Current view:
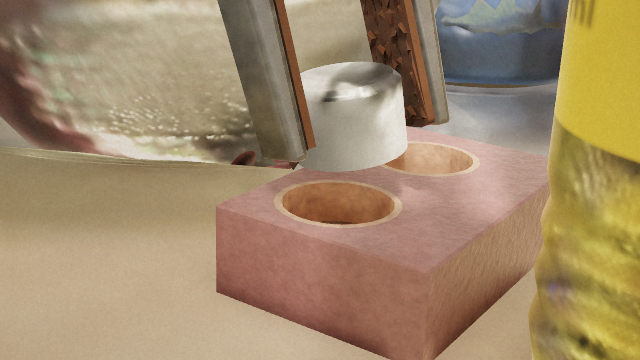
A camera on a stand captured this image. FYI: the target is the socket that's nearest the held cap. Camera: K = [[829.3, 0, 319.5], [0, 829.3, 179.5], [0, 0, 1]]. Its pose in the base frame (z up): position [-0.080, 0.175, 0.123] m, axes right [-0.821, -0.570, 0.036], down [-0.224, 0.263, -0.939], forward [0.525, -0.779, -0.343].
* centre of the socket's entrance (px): (338, 202)
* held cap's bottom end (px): (350, 149)
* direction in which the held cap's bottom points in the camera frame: [0.12, 0.92, 0.38]
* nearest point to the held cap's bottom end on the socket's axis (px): (340, 146)
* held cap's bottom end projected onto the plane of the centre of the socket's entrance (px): (347, 205)

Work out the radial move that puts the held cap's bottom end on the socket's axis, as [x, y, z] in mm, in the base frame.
[3.4, -0.5, 0.0]

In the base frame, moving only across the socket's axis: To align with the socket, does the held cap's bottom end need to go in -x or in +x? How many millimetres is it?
+x, 3.4 mm

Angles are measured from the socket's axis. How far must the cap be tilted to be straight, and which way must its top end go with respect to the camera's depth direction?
3 degrees, top end away from the camera

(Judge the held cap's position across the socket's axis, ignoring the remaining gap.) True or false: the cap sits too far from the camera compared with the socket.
False

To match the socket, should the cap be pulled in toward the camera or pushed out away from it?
Pushed out

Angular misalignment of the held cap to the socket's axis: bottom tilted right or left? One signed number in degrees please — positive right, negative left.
+9

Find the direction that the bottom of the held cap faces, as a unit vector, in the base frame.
[-0.11, -0.12, -0.99]
